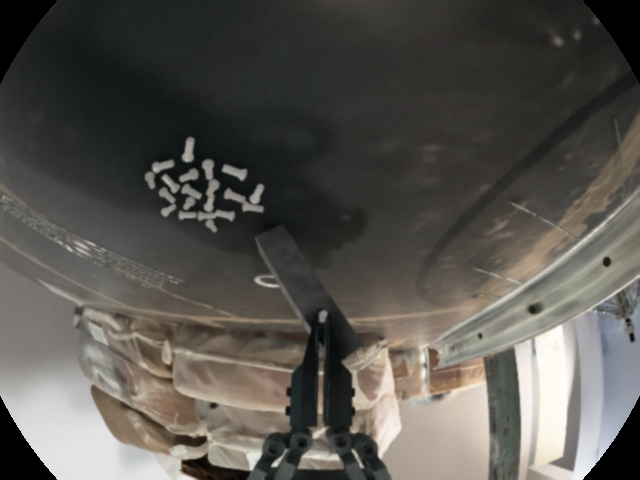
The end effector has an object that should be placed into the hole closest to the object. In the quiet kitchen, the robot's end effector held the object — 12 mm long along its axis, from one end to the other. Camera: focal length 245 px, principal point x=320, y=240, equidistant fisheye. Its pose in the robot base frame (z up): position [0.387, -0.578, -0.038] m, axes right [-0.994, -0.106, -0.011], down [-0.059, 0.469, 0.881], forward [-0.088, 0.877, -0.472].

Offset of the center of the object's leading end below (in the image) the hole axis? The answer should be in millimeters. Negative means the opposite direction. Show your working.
Leading end at x=321, y=317, hole at x=320, y=314
Gap along the axis ≈ 3.8 mm
Pushed straight in, it lands at x=320, y=318
Its miss has a component of 4.5 px down in the image
Scale that way ≈ 1.71 px/mm
Offset = 4.5 / 1.71 = 2.6 mm
Final answer: +2.6

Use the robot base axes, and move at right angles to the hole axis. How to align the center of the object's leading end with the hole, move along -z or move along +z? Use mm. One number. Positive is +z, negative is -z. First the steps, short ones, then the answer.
Move right ≈ -0.5 mm, along [-1.00, 0.00, -0.01]
Move down in the image ≈ -2.7 mm, along [-0.01, 0.00, 1.00]
z: -0.5 × -0.01 + -2.7 × 1.0 = -2.7 mm
Final answer: -2.7

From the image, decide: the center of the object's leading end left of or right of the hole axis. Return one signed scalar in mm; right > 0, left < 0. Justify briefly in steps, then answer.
Leading end at x=321, y=317, hole at x=320, y=314
Gap along the axis ≈ 3.8 mm
Pushed straight in, it lands at x=320, y=318
Its miss has a component of 0.9 px right
Scale that way ≈ 1.75 px/mm
Offset = 0.9 / 1.75 = 0.5 mm
Final answer: +0.5

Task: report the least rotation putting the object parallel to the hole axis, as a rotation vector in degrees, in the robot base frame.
[1, 0, -1]

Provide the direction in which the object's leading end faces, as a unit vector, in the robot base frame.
[-0.02, 1.00, -0.01]

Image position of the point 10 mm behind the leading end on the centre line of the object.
x=323, y=314

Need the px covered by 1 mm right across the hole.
1.7

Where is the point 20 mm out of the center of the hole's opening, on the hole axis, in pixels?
x=324, y=306

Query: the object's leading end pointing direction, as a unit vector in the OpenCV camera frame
[-0.09, 0.46, 0.88]

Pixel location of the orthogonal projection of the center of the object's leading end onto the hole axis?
x=320, y=313
